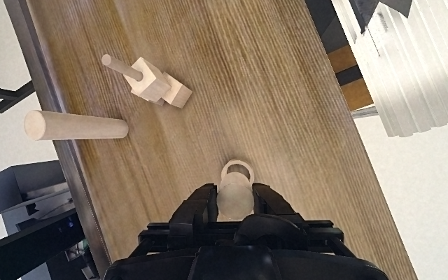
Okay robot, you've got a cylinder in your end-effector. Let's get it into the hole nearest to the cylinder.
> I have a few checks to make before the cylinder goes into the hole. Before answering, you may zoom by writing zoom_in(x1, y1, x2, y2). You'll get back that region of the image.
zoom_in(180, 130, 280, 230)
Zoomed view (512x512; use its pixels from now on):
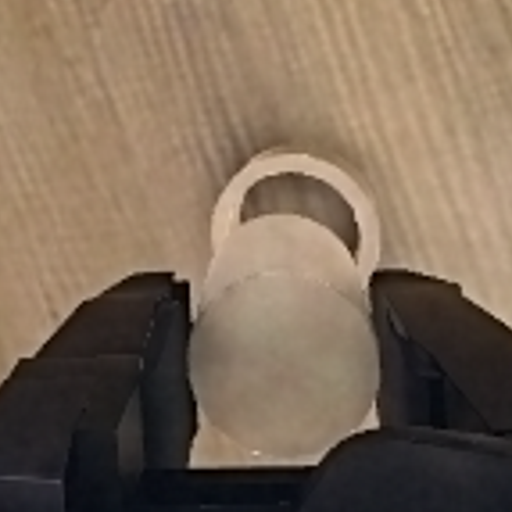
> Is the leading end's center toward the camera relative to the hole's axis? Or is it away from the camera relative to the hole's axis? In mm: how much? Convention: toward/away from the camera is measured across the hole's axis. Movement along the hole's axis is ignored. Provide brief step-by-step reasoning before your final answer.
Leading end at (282, 288), hole at (293, 238)
Gap along the axis ≈ 36.8 mm
Pushed straight in, it lands at (302, 231)
Its miss has a component of 9.3 px toward the camera
Scale that way ≈ 4.04 px/mm
Offset = 9.3 / 4.04 = 2.3 mm
Final answer: Toward, 2.3 mm
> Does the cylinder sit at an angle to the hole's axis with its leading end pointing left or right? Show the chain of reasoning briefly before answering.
Leading end at (282, 288)
30 mm back along its center line: (283, 366)
If it were straight, that would be at (256, 362)
The difference has a component of 26.3 px right
At about 6.9 px/mm, that's 26.3 / 6.9 = 3.8 mm
Its tail end leans asin(3.8 / 30) = 7° that way, so its leading end points left
Final answer: Left
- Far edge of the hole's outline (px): (271, 298)
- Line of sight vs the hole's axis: 18°
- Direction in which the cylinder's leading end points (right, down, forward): [0.08, -0.05, 1.00]
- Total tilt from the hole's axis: 8°
